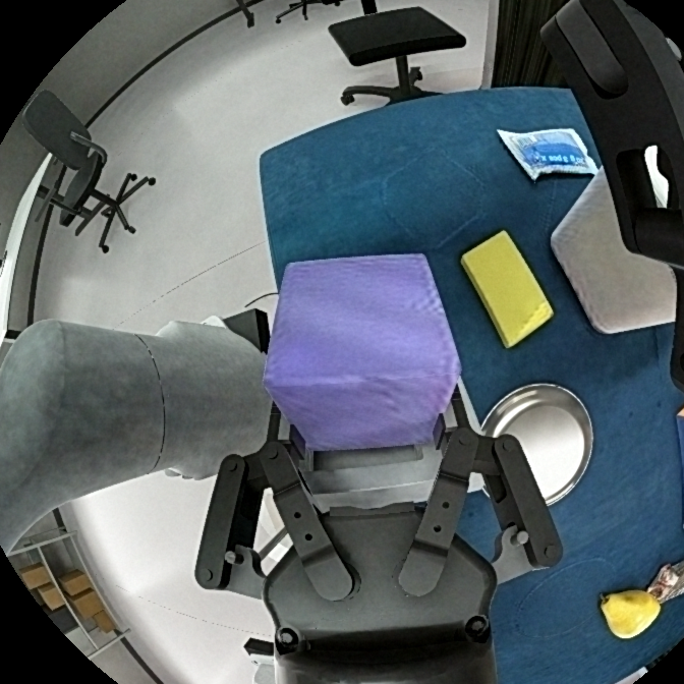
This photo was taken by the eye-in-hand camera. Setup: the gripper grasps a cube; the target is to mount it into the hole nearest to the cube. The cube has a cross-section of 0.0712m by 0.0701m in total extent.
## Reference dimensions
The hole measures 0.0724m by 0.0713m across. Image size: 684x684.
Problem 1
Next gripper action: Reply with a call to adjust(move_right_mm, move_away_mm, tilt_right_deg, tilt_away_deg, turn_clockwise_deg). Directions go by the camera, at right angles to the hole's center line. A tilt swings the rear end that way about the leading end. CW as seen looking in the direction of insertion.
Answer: adjust(-6.6, -2.8, 0, 10, -2)

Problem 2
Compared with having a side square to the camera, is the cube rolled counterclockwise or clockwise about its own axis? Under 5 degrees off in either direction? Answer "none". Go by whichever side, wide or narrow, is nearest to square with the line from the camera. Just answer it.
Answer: none

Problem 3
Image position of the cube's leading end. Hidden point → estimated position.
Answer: [366, 392]

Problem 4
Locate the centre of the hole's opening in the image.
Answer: [358, 416]

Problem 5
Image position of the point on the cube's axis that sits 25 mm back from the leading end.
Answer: [363, 369]

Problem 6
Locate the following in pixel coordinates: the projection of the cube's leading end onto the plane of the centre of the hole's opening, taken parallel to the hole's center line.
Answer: [368, 412]

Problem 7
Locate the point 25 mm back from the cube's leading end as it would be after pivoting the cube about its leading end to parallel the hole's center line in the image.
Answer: [362, 363]

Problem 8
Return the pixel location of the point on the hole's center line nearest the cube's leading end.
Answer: [355, 397]
